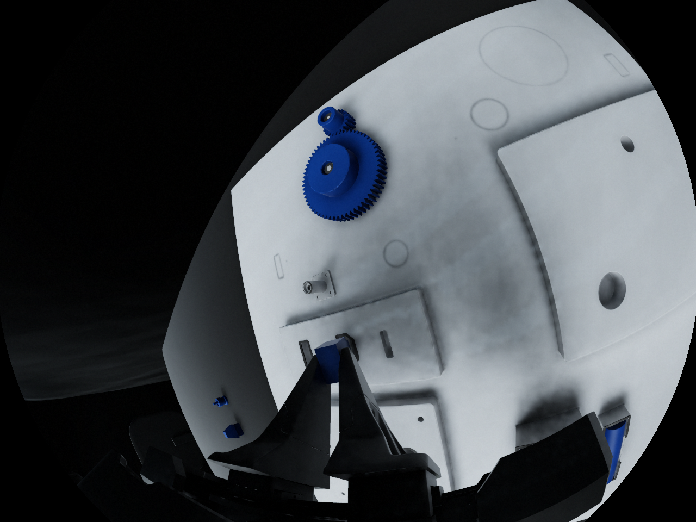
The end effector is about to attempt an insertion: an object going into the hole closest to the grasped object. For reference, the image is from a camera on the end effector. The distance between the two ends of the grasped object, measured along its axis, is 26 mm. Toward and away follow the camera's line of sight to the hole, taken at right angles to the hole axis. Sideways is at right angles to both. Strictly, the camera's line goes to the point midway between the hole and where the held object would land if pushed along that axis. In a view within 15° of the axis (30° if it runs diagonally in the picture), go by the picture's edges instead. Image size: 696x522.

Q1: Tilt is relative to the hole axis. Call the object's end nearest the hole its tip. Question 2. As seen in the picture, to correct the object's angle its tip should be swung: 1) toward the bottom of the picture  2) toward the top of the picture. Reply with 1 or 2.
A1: 1
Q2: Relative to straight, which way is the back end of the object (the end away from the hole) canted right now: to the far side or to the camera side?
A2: Camera side
